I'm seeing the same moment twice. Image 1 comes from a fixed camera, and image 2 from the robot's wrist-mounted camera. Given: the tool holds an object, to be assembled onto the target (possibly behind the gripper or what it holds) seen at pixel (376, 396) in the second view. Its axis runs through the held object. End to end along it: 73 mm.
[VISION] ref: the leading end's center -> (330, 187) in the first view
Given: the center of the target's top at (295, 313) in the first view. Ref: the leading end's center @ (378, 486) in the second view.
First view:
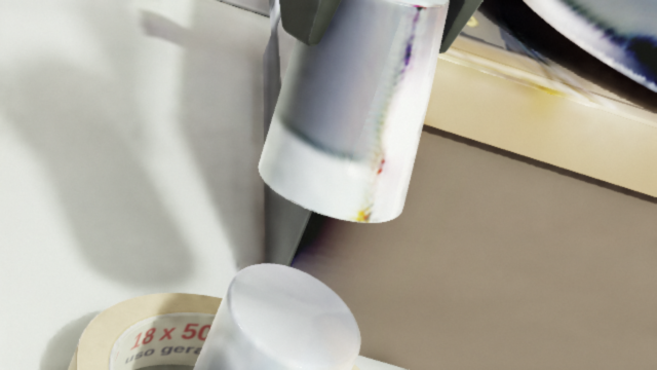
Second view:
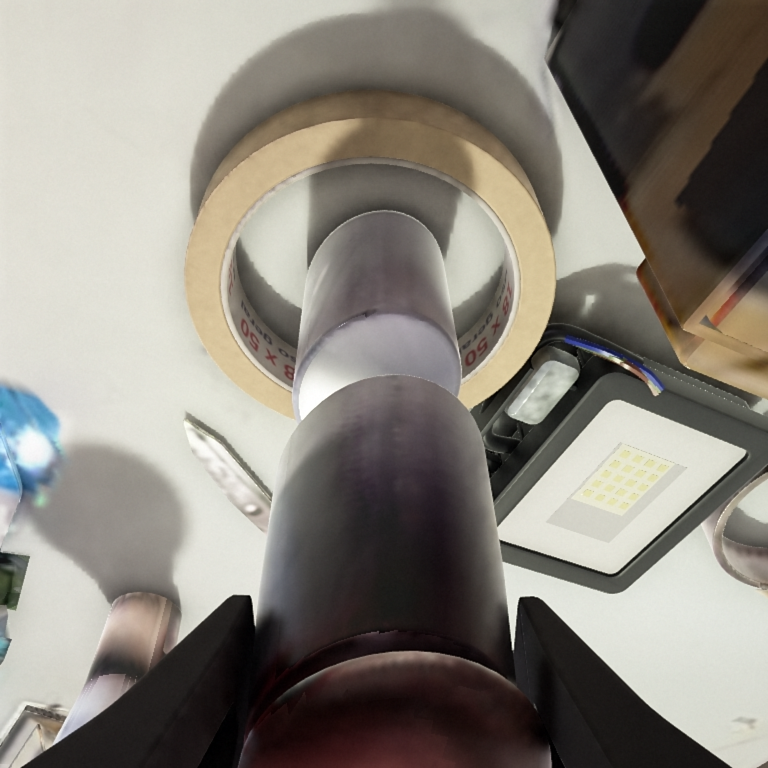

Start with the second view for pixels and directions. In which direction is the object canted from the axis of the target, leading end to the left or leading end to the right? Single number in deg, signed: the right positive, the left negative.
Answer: 1
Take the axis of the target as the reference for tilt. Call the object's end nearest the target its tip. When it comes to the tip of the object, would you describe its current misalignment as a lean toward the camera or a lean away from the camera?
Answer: Away
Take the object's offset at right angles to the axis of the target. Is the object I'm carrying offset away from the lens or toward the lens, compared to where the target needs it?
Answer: It's offset toward the lens.
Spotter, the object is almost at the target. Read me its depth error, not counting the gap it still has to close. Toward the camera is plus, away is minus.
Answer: +8.5 mm
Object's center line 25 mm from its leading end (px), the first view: (353, 100)
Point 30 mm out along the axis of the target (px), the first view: (334, 225)
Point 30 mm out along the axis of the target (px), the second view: (378, 490)
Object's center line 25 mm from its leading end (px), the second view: (379, 573)
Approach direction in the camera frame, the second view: [-0.02, -0.64, 0.77]
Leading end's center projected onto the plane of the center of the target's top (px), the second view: (376, 368)
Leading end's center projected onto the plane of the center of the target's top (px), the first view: (283, 294)
